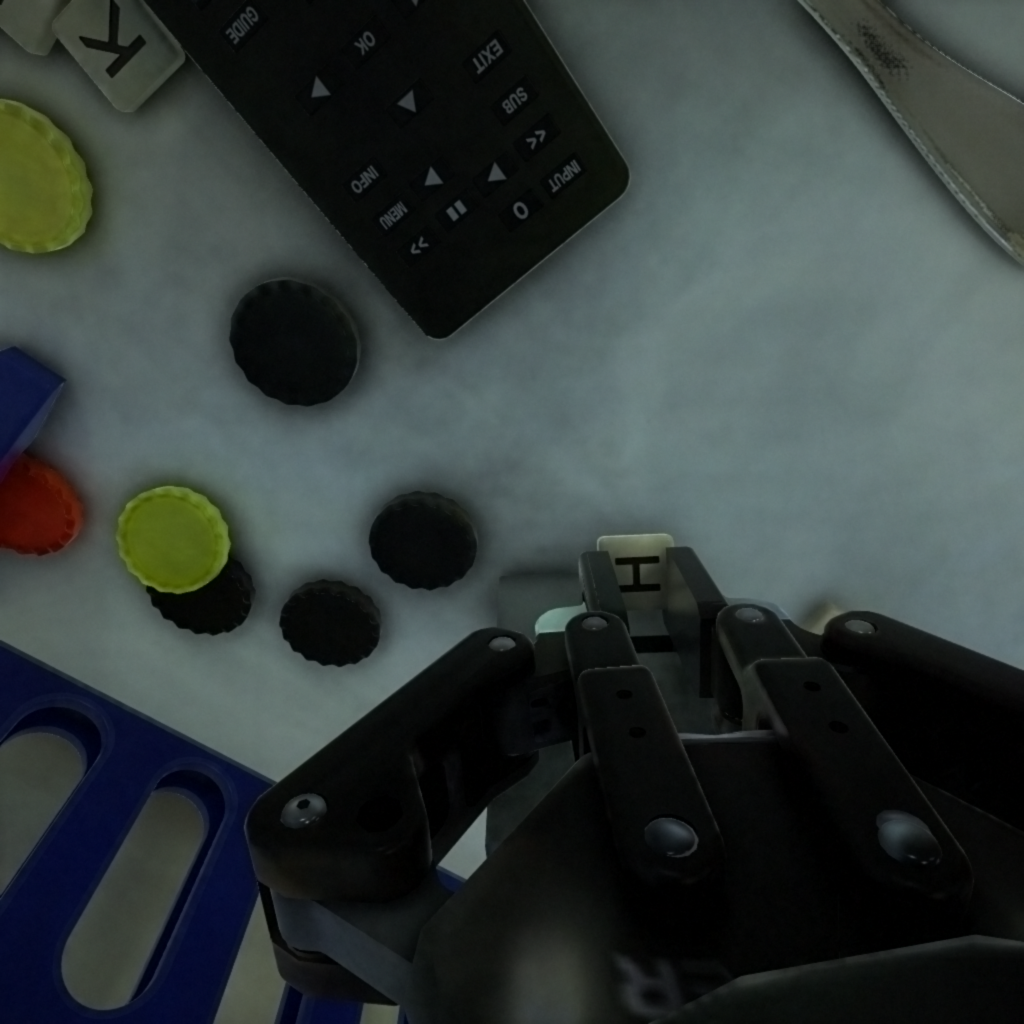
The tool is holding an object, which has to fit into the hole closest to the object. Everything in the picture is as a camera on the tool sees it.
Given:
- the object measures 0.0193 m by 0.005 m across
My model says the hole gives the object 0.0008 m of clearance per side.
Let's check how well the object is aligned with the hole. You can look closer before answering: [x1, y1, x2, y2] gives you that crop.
[540, 530, 710, 700]
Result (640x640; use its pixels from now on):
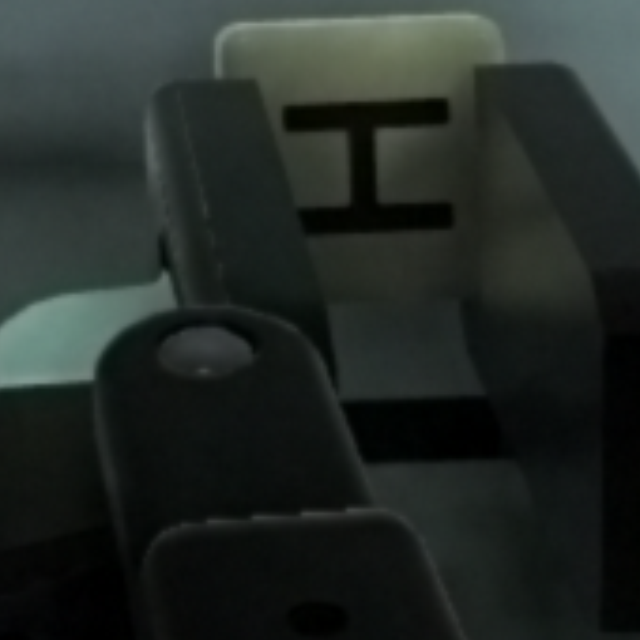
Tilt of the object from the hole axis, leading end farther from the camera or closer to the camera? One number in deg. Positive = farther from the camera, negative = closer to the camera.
-26
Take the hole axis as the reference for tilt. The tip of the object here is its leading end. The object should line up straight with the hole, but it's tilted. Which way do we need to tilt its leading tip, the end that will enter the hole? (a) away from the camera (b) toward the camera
a
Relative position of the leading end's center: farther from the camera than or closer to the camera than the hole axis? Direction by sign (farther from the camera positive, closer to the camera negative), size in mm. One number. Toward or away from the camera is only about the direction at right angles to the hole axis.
-0.2
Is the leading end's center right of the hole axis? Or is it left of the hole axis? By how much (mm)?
left, 0.3 mm
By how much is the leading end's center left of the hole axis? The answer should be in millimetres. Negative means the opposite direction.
+0.3
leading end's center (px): (366, 298)
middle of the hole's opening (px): (365, 431)
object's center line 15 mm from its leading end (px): (359, 82)
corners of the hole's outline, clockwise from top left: (215, 407), (502, 396), (521, 456), (224, 467)
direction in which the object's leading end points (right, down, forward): [0.04, 1.00, 0.04]
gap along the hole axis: 12.0 mm
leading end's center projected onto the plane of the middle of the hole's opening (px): (361, 433)
